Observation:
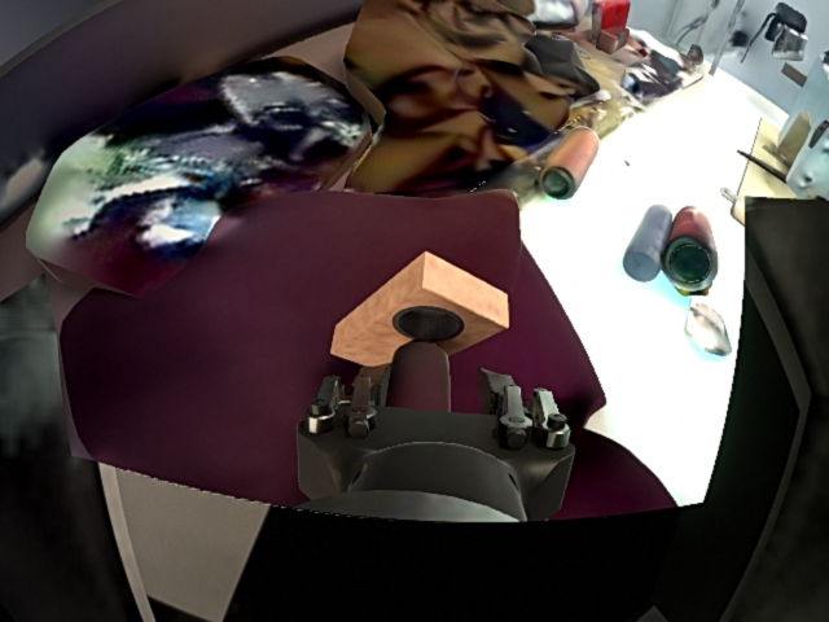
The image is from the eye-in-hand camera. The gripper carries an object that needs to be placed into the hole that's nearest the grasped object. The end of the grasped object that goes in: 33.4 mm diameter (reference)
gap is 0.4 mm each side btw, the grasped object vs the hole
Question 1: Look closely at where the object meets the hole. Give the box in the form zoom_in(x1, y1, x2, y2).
zoom_in(370, 270, 530, 430)
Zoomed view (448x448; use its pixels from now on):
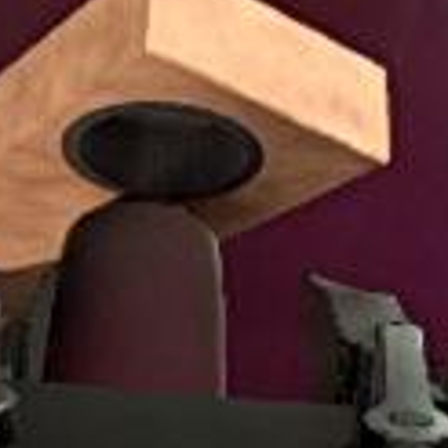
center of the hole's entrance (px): (161, 154)
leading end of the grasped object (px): (144, 216)
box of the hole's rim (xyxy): [77, 110, 246, 193]
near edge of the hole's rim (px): (165, 111)
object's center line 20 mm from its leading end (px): (138, 293)
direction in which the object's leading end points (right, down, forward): [0.08, -0.72, 0.69]
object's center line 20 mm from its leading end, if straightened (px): (137, 303)
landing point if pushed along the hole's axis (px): (146, 189)
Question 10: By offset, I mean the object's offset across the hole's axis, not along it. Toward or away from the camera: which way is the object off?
Away from the camera
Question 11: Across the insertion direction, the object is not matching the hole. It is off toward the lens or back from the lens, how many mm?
Back from the lens, 16 mm.
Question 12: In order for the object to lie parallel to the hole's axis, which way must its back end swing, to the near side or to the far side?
far side
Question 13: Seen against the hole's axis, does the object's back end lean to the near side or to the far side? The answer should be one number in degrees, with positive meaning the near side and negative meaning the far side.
13
